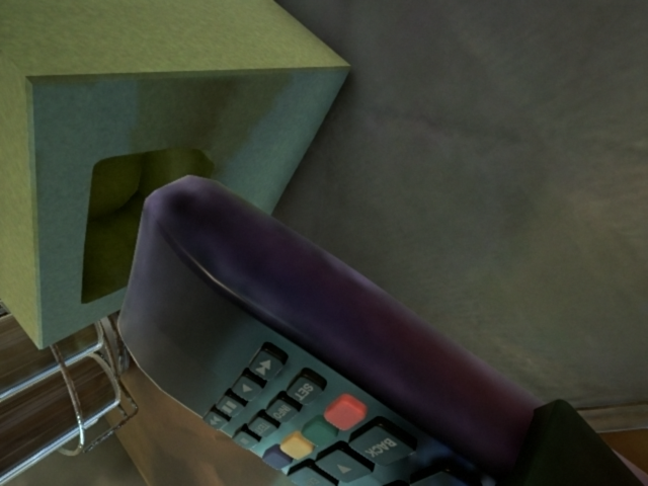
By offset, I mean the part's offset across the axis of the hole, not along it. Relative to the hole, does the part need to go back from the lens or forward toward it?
Back from the lens, 3.6 mm.
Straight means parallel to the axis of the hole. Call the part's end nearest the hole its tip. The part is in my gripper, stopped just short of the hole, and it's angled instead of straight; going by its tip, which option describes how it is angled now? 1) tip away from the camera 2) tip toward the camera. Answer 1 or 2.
2
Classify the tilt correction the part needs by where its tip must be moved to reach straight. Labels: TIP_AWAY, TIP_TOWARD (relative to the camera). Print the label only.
TIP_AWAY
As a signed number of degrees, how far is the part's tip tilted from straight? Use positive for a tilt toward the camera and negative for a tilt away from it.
+9°
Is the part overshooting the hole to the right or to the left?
left
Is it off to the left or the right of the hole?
left
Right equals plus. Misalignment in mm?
-3.5 mm
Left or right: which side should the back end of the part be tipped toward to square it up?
Left
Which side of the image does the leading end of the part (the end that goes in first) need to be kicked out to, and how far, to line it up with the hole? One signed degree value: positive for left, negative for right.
-13°
